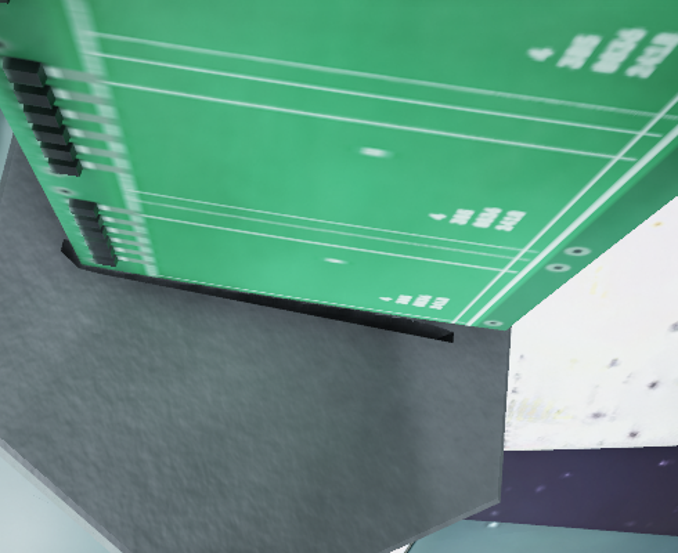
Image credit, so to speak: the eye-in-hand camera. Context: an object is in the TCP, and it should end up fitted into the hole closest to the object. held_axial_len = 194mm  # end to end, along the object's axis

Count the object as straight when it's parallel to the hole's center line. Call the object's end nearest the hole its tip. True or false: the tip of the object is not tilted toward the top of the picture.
True
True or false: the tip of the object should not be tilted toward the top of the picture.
False
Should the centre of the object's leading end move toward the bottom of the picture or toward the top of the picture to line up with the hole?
Up
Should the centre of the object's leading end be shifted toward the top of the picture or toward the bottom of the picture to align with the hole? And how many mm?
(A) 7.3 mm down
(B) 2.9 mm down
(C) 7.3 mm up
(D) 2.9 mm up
D
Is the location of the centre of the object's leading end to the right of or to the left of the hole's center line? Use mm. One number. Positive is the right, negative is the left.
1.1
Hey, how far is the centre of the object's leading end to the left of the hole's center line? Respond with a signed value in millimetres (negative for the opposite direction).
-1.1
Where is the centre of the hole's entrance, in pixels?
(268, 293)
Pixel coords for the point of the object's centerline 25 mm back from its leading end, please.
(302, 250)
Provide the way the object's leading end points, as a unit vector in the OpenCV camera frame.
[-0.01, 0.31, 0.95]
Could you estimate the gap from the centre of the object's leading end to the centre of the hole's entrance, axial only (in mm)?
11.1 mm
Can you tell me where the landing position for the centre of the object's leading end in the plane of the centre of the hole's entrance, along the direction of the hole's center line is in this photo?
(273, 307)
